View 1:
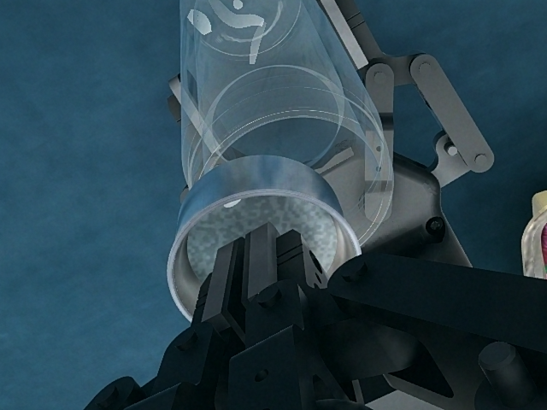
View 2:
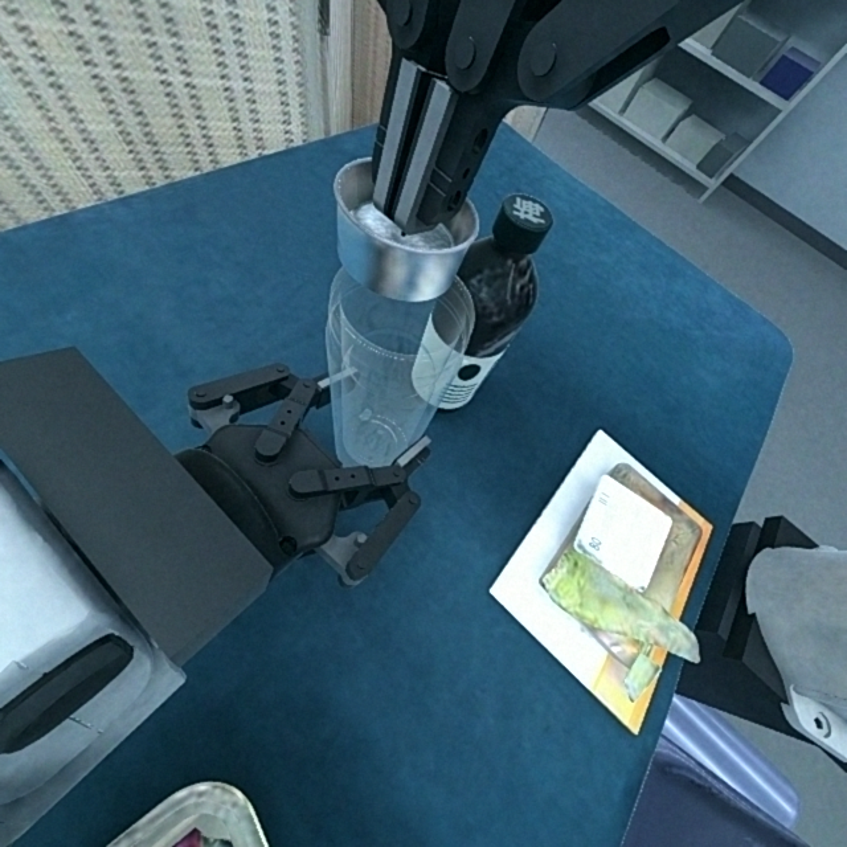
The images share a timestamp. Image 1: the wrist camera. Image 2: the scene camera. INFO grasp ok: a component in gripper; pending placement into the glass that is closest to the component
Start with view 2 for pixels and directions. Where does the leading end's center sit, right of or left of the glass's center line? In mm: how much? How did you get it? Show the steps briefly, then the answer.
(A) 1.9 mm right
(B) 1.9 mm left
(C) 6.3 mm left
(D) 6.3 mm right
Leading end at (398, 257), glass at (406, 300)
Gap along the axis ≈ 11.3 mm
Pushed straight in, it lands at (394, 279)
Its miss has a component of 15.0 px left
Scale that way ≈ 2.38 px/mm
Offset = 15.0 / 2.38 = 6.3 mm
Answer: C
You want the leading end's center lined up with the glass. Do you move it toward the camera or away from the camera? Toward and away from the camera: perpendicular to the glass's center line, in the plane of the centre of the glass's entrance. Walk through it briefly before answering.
View 2: leading end at (398, 257), glass at (406, 300)
View 1: leading end at (260, 228), glass at (295, 198)
Let g be the gap along the axis, d the offset away from view 2's camera, and s the offset to the right in view 2
s ≈ -6.3 mm
In view 2 it looks 14.9 mm out along the axis: 0.71 g + 0.7 d + 0.02 s = 14.9
In view 1 it looks 5.9 mm out along the axis: 0.59 g - 0.48 d - 0.65 s = 5.9
Solving: g = 11.2 mm, d = 10.1 mm
Answer: Toward
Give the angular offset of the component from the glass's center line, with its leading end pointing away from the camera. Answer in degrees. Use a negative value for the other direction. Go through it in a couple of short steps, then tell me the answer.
If it were straight, the component would be seen about 51° from end-on
It's seen about 54° from end-on
Its tail end leans 54 - 51 = 3° away from the camera, so its leading end points toward the camera
Answer: -3
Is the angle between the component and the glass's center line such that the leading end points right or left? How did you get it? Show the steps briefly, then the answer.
Leading end at (398, 257)
10 mm back along its center line: (403, 233)
If it were straight, that would be at (402, 234)
The difference has a component of 1.2 px right
At about 2.73 px/mm, that's 1.2 / 2.73 = 0.4 mm
Its tail end leans asin(0.4 / 10) = 2° that way, so its leading end points left
Answer: Left
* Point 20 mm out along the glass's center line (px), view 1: (305, 239)
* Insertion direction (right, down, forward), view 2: [-0.21, 0.40, 0.89]
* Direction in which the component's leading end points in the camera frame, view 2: [-0.26, 0.44, 0.86]
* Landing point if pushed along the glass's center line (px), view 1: (256, 205)
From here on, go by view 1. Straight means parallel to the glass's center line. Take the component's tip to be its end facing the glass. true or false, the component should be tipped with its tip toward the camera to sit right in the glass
true
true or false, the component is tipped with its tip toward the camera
false
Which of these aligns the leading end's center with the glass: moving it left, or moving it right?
Right
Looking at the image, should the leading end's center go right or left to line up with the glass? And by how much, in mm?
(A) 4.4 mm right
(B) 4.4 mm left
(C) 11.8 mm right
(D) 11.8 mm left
C
